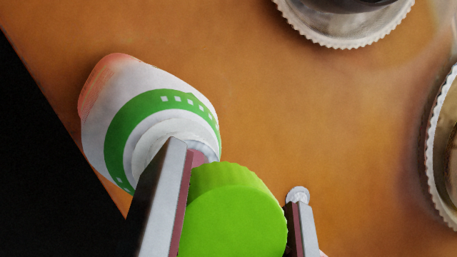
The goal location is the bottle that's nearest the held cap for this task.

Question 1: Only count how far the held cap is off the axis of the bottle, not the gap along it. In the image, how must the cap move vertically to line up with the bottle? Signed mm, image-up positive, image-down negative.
+0.8 mm

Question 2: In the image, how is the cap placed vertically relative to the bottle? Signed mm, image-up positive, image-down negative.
-0.8 mm

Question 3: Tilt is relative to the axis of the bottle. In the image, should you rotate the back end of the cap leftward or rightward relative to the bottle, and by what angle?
Rightward, 7°

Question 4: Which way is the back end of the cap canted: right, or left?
It's canted left.
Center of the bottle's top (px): [186, 174]
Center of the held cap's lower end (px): [217, 214]
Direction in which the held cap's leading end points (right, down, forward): [-0.23, -0.23, 0.95]
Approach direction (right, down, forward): [-0.35, -0.22, 0.91]
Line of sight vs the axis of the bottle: 24°

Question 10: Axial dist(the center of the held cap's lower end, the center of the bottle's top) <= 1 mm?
No
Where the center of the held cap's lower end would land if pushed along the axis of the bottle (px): [186, 176]
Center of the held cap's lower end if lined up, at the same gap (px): [217, 211]
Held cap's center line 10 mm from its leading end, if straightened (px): [229, 229]
